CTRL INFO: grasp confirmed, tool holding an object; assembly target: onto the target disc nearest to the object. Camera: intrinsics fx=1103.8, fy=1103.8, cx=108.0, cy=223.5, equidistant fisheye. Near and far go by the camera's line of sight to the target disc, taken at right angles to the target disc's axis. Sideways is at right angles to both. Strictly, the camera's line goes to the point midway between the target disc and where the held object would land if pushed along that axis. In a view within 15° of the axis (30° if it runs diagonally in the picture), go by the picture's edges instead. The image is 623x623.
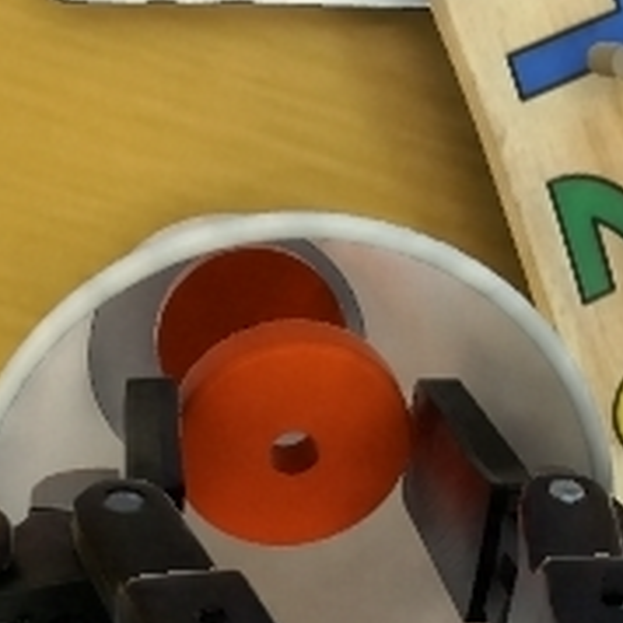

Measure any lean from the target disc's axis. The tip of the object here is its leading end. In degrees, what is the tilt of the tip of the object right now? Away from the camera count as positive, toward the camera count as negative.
-11°
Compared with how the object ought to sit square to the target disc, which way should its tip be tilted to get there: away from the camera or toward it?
Away from the camera
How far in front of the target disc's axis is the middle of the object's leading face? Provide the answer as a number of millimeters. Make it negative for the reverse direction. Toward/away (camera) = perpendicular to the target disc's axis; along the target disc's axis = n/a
-2.1
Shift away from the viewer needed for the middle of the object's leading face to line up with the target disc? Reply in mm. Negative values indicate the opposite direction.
-2.1
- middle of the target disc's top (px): (252, 344)
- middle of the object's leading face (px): (286, 420)
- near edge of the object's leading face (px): (244, 325)
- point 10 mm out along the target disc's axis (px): (258, 358)
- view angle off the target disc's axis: 16 degrees
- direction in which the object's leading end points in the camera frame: [0.01, -0.36, 0.93]
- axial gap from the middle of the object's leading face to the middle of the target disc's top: 40.2 mm
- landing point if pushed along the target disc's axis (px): (258, 353)
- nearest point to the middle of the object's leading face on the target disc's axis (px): (279, 409)
